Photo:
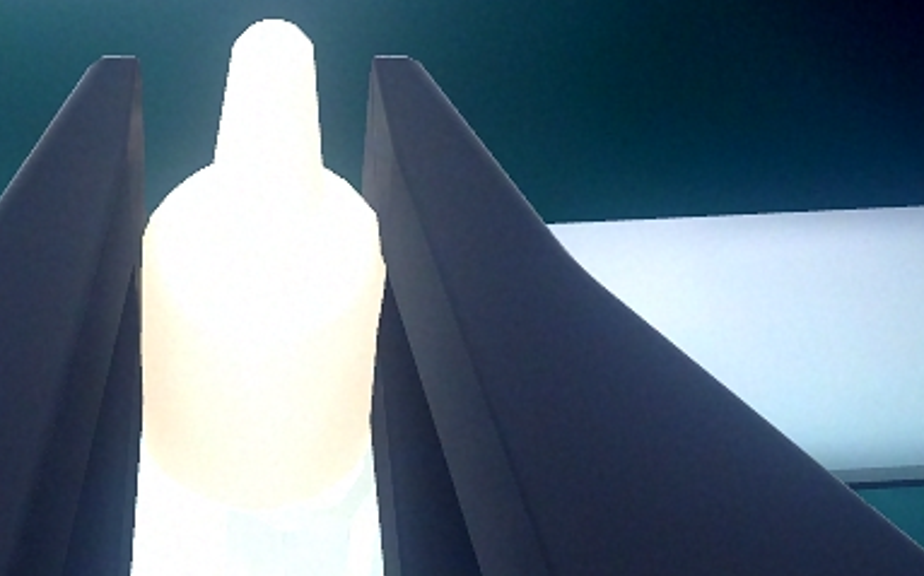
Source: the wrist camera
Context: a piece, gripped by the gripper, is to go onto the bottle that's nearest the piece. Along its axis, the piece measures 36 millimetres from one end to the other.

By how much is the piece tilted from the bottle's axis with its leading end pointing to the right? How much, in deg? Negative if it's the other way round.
1

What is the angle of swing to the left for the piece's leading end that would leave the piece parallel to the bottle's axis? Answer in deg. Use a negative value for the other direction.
1

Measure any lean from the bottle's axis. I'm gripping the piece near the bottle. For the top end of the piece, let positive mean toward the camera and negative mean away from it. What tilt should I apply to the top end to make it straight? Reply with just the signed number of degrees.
5

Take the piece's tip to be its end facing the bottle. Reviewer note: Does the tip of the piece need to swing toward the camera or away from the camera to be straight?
The tip needs to swing 5° away from the camera.
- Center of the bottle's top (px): (296, 457)
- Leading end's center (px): (257, 417)
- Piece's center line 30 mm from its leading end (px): (257, 110)
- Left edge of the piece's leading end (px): (140, 412)
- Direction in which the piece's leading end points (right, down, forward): [0.00, 0.71, 0.70]
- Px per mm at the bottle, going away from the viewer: 11.2
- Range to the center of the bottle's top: 13.8 cm
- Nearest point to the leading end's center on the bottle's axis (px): (298, 416)
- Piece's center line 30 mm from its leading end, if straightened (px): (264, 142)
